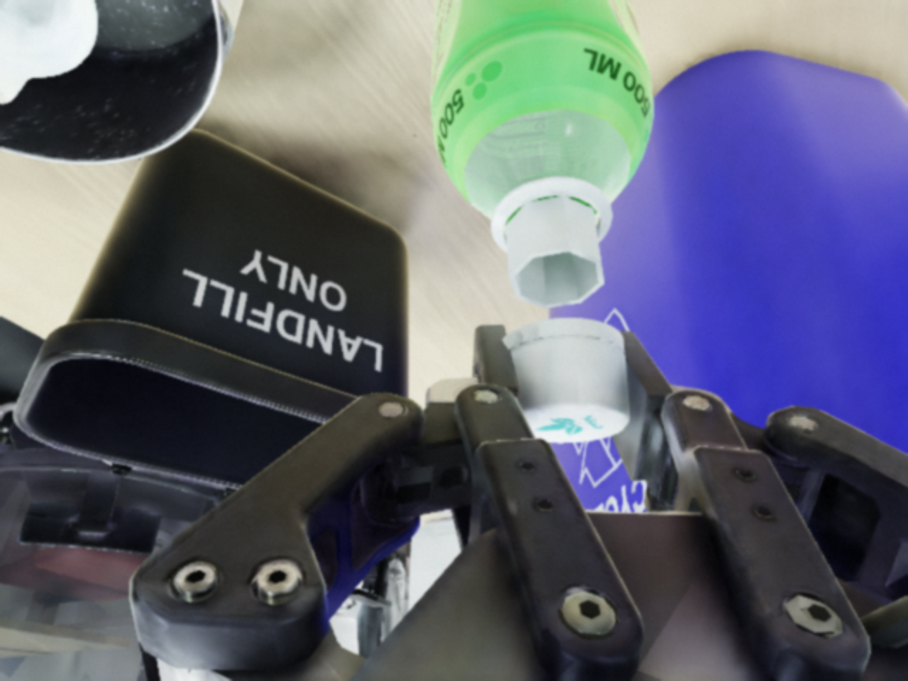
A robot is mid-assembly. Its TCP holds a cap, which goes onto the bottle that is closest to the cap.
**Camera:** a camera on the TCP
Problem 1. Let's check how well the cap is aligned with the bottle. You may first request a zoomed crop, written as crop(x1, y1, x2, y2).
crop(390, 130, 690, 430)
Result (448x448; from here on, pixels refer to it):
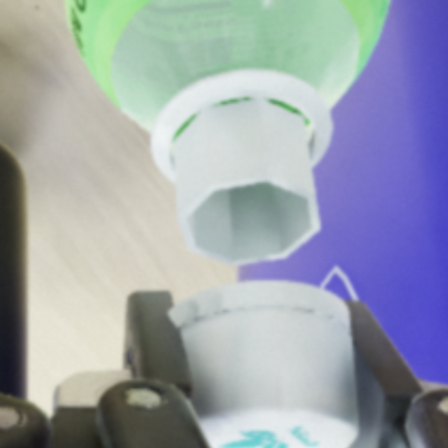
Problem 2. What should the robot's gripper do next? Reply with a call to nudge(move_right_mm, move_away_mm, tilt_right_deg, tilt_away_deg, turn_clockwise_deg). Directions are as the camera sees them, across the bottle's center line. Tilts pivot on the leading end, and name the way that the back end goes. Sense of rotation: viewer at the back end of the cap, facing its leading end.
nudge(0.6, -4.4, 2, -8, 0)
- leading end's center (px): (255, 319)
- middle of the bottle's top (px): (249, 223)
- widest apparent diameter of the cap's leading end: 184 px
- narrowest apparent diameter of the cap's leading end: 75 px
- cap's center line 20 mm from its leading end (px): (262, 437)
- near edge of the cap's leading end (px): (250, 279)
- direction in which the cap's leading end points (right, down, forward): [0.01, -0.91, 0.42]
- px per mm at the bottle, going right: 6.0
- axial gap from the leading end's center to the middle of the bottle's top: 16.4 mm
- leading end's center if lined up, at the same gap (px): (257, 304)
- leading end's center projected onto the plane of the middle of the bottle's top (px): (247, 239)
